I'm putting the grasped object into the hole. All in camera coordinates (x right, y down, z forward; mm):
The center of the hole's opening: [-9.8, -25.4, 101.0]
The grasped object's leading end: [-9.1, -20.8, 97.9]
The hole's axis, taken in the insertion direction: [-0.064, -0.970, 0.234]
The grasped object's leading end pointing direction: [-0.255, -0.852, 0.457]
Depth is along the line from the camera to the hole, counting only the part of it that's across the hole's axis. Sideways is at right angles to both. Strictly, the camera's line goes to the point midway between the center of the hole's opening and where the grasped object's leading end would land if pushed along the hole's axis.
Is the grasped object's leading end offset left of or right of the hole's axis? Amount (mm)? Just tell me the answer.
0.2 mm right
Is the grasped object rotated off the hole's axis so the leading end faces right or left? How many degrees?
10° left
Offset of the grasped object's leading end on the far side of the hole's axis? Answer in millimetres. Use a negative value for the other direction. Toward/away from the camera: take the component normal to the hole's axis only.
-1.9
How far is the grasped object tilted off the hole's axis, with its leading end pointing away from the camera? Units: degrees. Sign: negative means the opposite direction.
15
